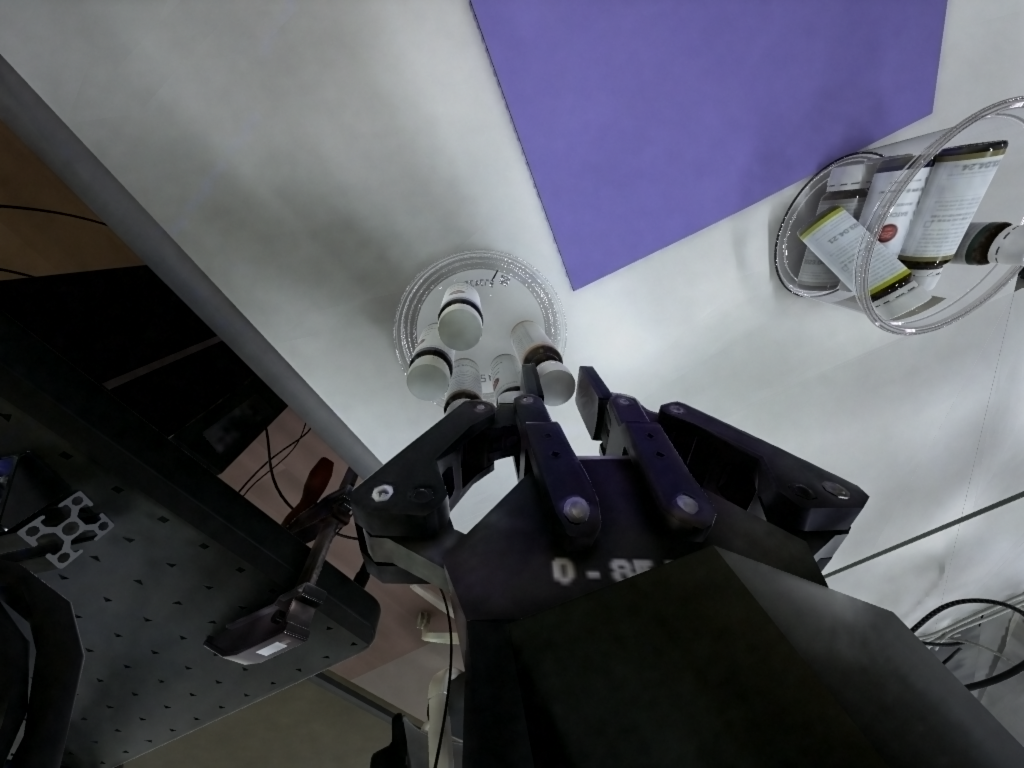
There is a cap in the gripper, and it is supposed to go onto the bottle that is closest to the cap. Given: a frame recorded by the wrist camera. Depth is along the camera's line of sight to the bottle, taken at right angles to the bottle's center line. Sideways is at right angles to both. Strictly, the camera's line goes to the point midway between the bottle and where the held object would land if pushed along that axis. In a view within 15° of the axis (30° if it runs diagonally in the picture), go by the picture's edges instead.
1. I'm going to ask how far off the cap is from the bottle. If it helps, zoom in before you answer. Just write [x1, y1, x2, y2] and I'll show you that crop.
[480, 330, 580, 430]
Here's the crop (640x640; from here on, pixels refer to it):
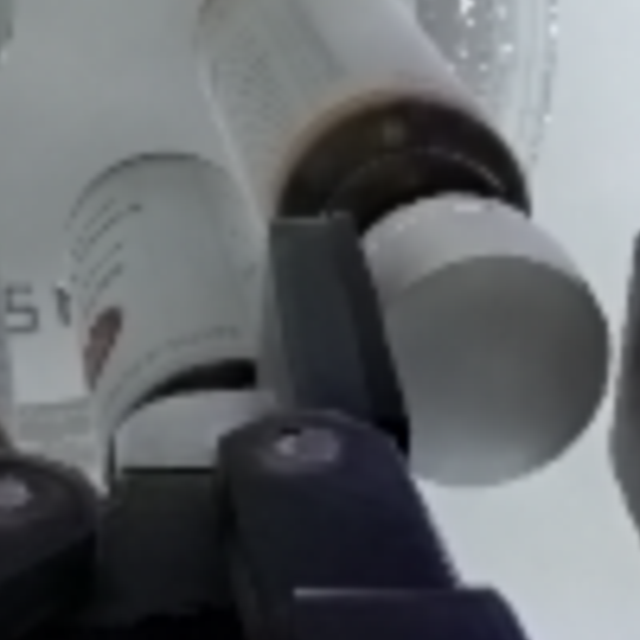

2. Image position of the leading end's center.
(446, 306)

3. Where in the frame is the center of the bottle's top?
(426, 269)

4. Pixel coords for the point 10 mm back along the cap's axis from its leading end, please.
(474, 356)

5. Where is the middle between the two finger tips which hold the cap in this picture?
(474, 330)

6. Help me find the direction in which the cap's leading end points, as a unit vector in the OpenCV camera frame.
[-0.12, -0.43, 0.90]

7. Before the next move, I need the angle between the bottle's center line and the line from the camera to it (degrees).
26.8

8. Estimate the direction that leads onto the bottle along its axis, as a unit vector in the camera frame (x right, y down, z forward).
[-0.13, -0.43, 0.90]

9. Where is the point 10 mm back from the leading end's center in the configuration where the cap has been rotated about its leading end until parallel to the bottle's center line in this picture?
(475, 356)

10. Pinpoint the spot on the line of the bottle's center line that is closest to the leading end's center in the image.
(436, 286)

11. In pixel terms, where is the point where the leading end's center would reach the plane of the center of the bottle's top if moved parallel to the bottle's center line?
(437, 289)

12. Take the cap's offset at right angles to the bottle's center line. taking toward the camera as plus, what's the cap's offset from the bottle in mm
-2 mm

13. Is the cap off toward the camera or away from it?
away

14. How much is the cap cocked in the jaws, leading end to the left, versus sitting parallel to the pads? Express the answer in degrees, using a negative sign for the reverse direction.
4.6
